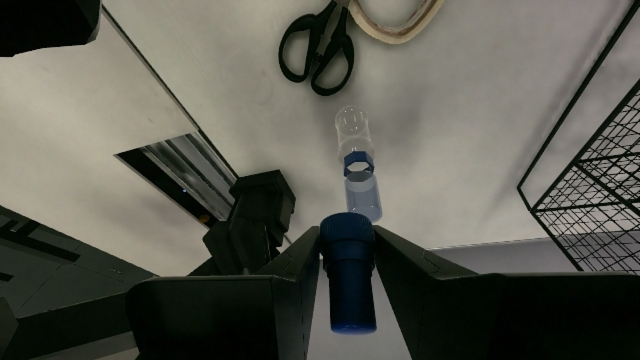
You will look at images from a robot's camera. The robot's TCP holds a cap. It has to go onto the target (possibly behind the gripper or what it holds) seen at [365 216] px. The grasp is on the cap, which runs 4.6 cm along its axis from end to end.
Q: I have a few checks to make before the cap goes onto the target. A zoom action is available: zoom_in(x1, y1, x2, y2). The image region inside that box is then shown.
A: zoom_in(230, 150, 440, 360)
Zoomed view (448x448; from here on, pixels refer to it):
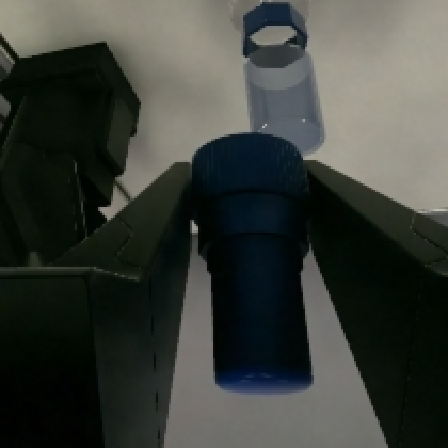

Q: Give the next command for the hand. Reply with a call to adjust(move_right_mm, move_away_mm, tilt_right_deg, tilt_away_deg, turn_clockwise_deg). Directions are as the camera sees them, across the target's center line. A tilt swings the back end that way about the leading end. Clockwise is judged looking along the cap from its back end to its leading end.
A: adjust(11.5, 8.2, -1, -1, 0)
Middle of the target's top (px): [288, 140]
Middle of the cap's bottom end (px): [246, 164]
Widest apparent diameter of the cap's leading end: 112 px
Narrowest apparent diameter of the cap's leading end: 59 px
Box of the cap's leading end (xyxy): [190, 131, 303, 191]
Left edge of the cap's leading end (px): [191, 168]
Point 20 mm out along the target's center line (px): [298, 208]
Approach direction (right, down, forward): [0.04, -0.71, 0.71]
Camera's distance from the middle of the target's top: 12.4 cm

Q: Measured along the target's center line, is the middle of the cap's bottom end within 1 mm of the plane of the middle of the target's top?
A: No
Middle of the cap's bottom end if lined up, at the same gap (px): [293, 178]
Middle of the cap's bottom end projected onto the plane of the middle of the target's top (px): [244, 126]
